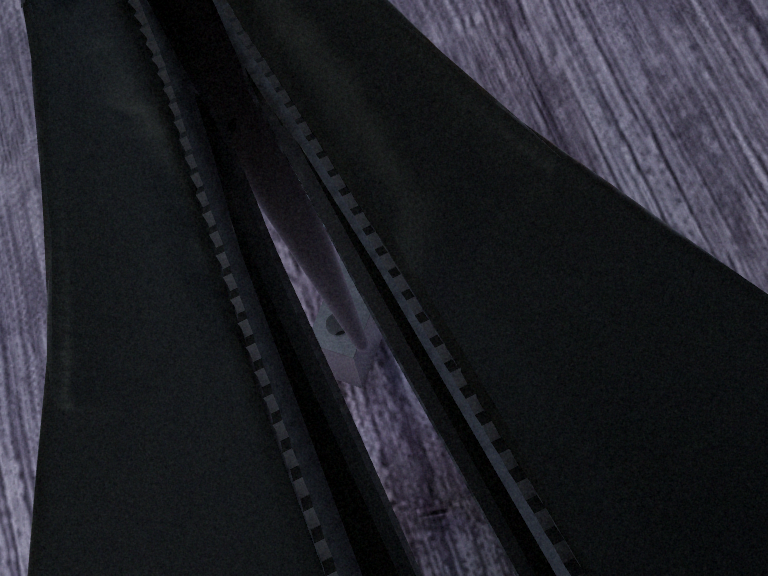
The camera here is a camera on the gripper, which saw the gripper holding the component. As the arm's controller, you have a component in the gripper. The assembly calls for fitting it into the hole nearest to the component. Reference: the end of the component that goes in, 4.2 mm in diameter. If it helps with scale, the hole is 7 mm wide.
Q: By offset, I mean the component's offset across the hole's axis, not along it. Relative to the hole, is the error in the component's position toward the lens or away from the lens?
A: Toward the lens
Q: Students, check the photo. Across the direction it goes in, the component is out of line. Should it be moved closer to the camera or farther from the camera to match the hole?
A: Farther
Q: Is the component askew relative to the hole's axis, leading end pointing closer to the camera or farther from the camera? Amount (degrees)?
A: 9° farther
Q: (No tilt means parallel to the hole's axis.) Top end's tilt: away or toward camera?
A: toward
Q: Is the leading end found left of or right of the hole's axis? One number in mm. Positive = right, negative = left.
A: +5.2
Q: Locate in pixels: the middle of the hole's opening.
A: (337,323)
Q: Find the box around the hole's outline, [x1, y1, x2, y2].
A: [325, 312, 349, 335]
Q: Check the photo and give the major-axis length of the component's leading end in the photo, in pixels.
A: 13
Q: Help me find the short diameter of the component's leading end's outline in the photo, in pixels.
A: 13
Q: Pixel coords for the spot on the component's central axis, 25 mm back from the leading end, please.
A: (356,333)
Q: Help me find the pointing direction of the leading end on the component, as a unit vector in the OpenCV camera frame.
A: [0.05, 0.21, 0.98]
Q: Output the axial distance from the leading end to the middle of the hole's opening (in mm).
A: 0.5
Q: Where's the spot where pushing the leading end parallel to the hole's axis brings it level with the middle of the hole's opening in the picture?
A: (363,347)
